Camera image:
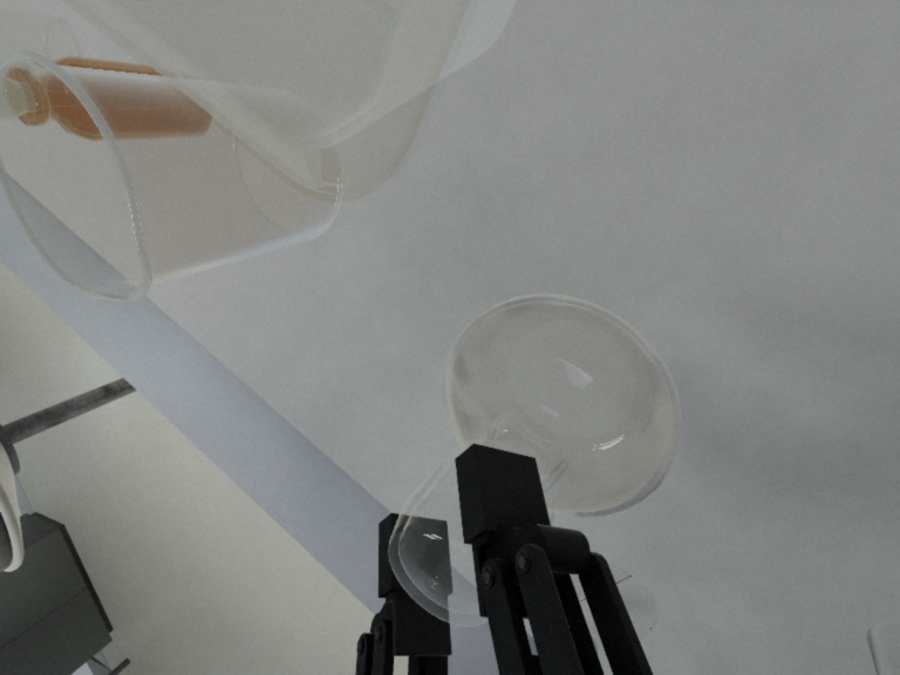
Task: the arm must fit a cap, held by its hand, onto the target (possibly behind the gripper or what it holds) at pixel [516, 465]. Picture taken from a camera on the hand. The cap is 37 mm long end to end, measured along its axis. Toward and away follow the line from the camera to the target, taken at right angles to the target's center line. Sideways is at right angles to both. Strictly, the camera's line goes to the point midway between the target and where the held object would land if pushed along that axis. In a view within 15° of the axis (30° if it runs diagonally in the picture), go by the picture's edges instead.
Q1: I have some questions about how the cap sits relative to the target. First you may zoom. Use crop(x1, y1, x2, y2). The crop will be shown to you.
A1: crop(310, 360, 590, 640)
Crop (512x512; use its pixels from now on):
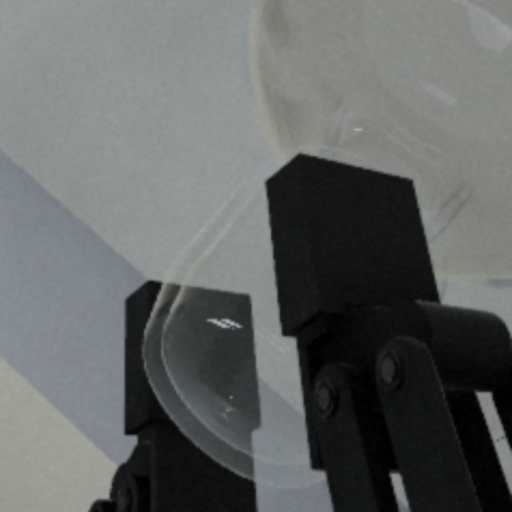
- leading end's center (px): [345, 234]
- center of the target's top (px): [378, 192]
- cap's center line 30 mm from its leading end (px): [250, 372]
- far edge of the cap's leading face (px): [305, 296]
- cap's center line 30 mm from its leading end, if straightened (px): [255, 373]
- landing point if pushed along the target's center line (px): [379, 181]
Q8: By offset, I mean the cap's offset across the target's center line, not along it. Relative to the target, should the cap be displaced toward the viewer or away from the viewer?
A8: Away from the viewer
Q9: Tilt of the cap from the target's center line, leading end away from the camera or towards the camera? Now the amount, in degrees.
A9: towards, 0.9°
